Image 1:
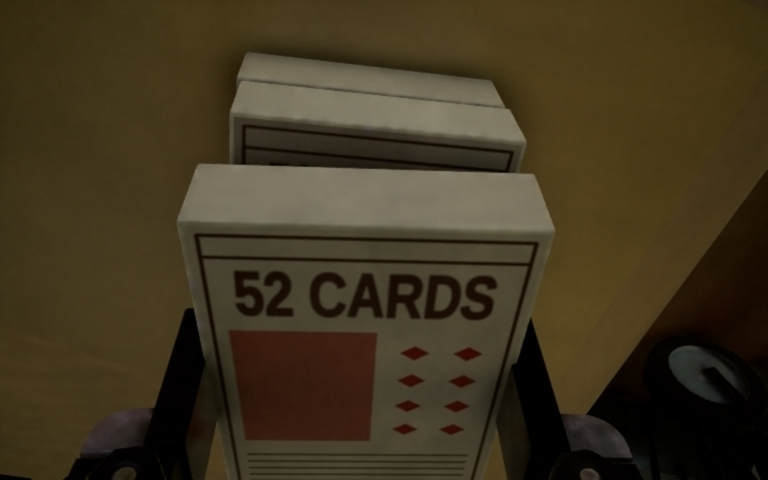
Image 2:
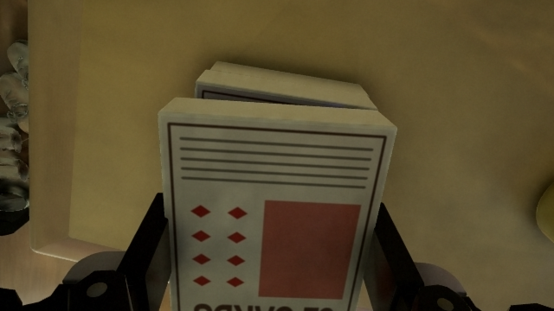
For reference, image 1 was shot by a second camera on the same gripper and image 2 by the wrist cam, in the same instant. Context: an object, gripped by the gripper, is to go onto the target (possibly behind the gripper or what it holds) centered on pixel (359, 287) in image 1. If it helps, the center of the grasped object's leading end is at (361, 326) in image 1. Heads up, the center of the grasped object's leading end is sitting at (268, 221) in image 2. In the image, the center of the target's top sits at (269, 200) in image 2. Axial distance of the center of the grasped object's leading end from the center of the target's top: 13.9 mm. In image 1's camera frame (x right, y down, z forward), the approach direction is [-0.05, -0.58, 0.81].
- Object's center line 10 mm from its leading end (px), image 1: (361, 359)
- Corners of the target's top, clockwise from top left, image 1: (227, 109), (530, 140), (451, 410), (229, 400)
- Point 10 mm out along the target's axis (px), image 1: (360, 314)
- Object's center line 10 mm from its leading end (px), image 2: (269, 238)
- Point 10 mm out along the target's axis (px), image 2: (269, 215)
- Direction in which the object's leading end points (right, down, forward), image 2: [-0.03, -0.39, 0.92]
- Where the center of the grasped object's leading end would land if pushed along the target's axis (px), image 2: (269, 200)
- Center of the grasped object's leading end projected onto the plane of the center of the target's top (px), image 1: (360, 288)
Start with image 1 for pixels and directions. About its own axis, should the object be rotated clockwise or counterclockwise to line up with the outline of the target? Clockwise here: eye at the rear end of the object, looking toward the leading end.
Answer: Clockwise
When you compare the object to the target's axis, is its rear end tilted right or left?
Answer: Left
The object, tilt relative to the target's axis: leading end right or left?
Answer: Right
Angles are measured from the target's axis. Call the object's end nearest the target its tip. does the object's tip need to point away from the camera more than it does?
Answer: yes
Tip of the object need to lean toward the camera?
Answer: No
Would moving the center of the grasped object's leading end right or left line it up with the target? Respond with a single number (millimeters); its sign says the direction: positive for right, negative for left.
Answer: -0.1
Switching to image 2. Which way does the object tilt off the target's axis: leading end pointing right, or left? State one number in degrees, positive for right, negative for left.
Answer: -1
